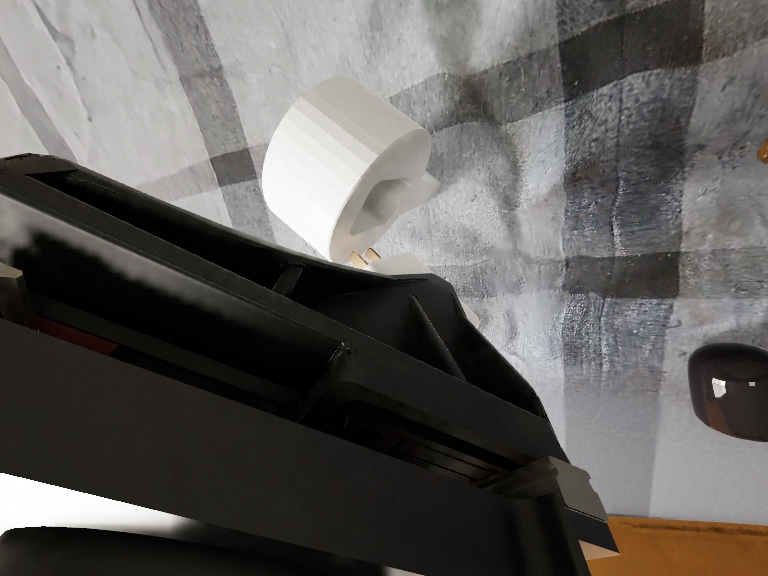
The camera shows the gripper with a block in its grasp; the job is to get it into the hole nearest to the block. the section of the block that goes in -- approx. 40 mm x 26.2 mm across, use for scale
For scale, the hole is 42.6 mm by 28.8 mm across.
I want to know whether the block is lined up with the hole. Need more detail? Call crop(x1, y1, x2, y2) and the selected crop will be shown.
crop(260, 140, 480, 360)
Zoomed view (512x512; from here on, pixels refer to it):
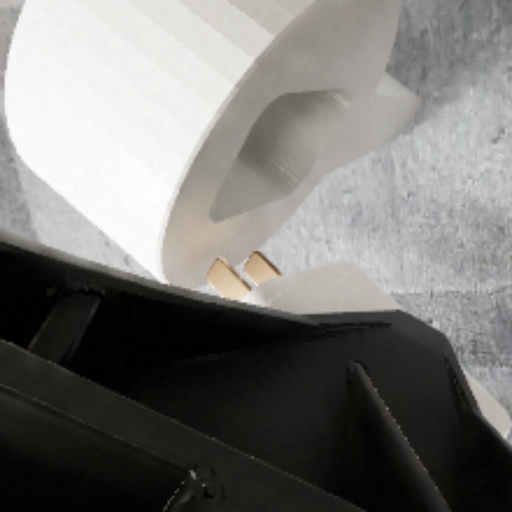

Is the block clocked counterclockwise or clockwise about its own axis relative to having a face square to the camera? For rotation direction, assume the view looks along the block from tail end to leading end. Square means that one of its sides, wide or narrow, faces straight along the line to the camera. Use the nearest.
Counterclockwise

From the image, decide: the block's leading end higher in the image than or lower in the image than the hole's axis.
Lower

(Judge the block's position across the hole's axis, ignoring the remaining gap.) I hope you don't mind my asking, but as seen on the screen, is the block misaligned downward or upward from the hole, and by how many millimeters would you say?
Downward, 24.5 mm

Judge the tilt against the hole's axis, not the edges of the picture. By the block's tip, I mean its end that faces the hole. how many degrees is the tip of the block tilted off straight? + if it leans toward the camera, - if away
-7°

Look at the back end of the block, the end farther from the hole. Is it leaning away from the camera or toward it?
Toward it

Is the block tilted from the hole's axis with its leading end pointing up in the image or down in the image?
Up

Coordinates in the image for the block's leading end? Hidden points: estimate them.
(231, 262)

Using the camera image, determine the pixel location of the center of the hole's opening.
(285, 153)

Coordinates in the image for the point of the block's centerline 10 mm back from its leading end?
(262, 295)

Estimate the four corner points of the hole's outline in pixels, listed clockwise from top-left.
(268, 95), (360, 86), (297, 192), (198, 229)

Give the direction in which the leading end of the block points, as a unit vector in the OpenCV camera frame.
[-0.66, -0.71, 0.25]

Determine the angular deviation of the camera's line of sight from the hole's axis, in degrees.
72

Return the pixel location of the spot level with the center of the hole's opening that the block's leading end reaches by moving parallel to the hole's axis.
(214, 248)

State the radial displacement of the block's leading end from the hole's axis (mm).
24.6
